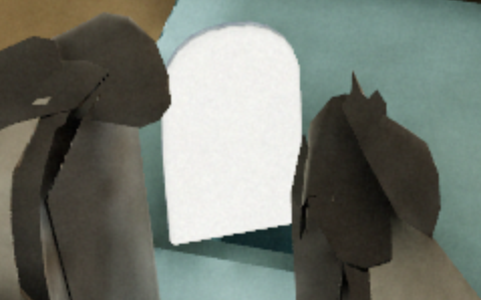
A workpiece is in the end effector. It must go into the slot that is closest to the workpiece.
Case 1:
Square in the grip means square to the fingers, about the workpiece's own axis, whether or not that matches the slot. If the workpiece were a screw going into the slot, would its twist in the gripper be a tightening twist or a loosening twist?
It would be a loosening twist of 14 degrees.
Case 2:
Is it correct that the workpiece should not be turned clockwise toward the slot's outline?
No
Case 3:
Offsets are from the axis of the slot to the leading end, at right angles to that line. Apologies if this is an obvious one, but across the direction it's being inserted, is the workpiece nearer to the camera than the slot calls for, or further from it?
nearer
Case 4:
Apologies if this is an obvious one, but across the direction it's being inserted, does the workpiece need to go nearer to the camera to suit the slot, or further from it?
further
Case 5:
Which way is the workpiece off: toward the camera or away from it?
Toward the camera, 0.7 mm.
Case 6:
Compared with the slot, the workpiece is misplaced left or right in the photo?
Left
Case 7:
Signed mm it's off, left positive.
8.5 mm
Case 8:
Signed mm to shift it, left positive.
-8.5 mm
